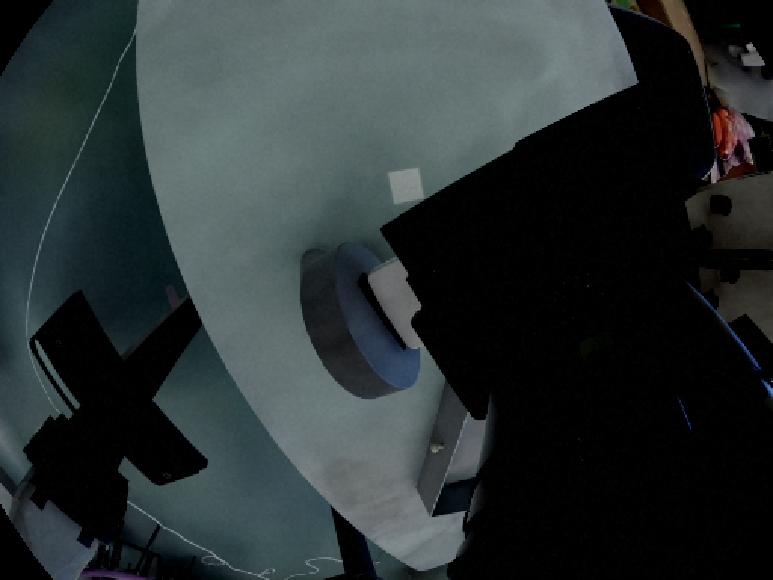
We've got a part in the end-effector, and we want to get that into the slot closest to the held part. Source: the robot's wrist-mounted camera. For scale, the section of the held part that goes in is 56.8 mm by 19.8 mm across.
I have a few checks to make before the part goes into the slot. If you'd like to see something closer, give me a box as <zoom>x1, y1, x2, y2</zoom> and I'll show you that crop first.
<zoom>290, 250, 450, 410</zoom>
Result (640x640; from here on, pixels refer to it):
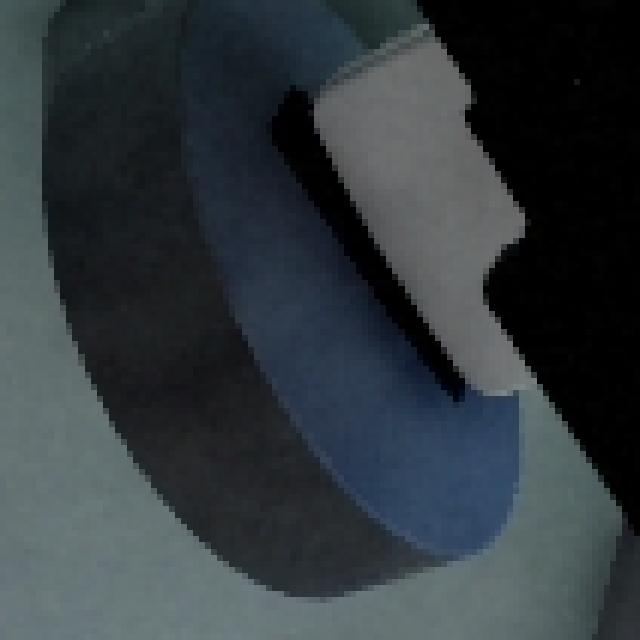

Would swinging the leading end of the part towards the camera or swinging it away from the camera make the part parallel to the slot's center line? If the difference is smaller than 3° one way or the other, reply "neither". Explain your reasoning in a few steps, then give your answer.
If it were straight, the part would be seen about 69° from end-on
It's seen about 68° from end-on
Its rear end leans 69 - 68 = 1° towards the camera, so its leading end points away from the camera
Answer: neither

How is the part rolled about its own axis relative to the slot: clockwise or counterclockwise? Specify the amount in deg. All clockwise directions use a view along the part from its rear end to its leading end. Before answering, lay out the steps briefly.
Across its leading end, its midline runs from (316, 102) to (473, 368)
Matched to the slot, that would run from (309, 113) to (476, 354)
So it's rolled about 9° clockwise
Answer: 9° clockwise

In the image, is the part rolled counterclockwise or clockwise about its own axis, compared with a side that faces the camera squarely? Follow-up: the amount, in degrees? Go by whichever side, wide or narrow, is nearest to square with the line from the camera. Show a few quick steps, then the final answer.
Across its leading end, its midline runs from (316, 102) to (473, 368)
Square to the camera, that would run from (332, 93) to (463, 386)
So it's rolled about 17° counterclockwise
Answer: 17° counterclockwise

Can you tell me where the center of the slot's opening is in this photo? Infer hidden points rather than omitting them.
(377, 246)

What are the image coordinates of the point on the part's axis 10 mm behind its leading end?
(451, 215)

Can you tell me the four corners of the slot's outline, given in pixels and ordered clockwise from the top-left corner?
(293, 75), (468, 337), (460, 412), (266, 135)

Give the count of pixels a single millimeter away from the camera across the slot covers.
2.3

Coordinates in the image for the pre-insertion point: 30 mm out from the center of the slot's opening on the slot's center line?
(542, 171)

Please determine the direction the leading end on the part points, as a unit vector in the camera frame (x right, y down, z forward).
[-0.84, 0.41, 0.36]

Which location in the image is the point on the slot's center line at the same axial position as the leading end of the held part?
(400, 236)

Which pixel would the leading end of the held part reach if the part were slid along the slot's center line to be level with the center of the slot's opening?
(374, 250)
